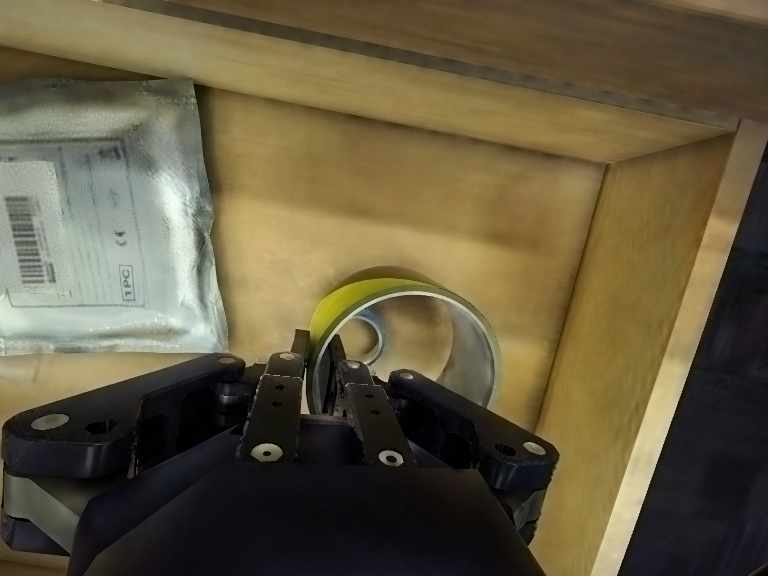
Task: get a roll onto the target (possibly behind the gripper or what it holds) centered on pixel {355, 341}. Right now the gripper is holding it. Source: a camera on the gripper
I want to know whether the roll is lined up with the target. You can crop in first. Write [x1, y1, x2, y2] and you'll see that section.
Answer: [210, 240, 460, 490]
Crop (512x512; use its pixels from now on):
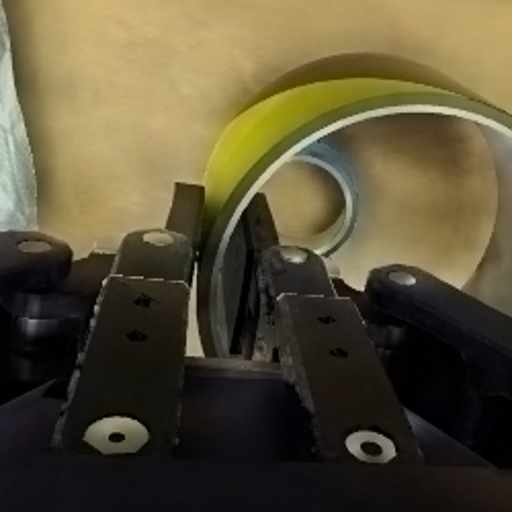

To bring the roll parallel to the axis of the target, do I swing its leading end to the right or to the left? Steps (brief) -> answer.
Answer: Leading end at (361, 208)
30 mm back along its center line: (384, 252)
If it were straight, that would be at (362, 250)
The difference has a component of 22.0 px to the right
At about 4.25 px/mm, that's 22.0 / 4.25 = 5.2 mm
Its tail end leans asin(5.2 / 30) = 10° that way, so its leading end points to the left
So: Right

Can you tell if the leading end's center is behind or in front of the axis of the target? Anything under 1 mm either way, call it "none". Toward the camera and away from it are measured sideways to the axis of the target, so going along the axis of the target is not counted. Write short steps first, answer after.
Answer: Leading end at (361, 208), target at (297, 207)
Gap along the axis ≈ 9.6 mm
Pushed straight on, it lands at (360, 197)
Its miss has a component of 15.7 px toward the viewer
Scale that way ≈ 3.35 px/mm
Offset = 15.7 / 3.35 = 4.7 mm
So: In front

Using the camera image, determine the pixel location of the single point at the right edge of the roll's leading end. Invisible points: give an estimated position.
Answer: (510, 212)

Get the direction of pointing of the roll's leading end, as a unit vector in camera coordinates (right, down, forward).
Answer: [-0.18, -0.20, 0.96]

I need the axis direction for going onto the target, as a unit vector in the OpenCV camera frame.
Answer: [-0.01, -0.19, 0.98]

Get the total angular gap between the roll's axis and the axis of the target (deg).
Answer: 10
